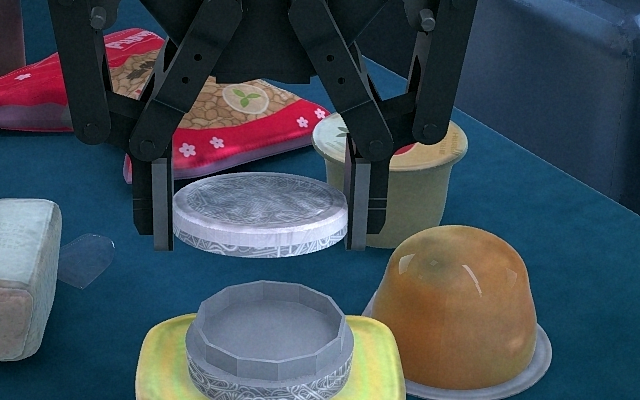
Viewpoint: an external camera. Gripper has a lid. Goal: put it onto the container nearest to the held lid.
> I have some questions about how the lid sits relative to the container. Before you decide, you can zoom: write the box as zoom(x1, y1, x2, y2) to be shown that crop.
zoom(130, 90, 440, 400)
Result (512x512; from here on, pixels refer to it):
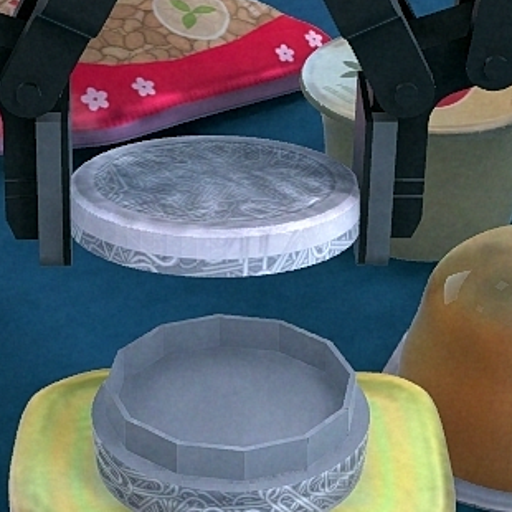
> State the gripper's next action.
Tilt the lid's top 8° toward the camera, pivoting on its leading end. Move the lid 0.4 cm right. Then slide it straight on.
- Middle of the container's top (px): x=231, y=379
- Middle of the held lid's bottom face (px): x=214, y=223
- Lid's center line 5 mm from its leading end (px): x=215, y=201
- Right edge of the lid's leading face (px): x=360, y=224
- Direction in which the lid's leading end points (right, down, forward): [-0.02, 0.94, 0.33]
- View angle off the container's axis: 57°
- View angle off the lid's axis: 69°
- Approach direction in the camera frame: [-0.03, 0.88, 0.47]
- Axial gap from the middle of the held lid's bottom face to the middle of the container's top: 4.0 cm
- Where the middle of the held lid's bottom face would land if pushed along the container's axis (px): x=213, y=378
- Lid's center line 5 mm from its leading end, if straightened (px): x=215, y=202
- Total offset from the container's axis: 0.4 cm
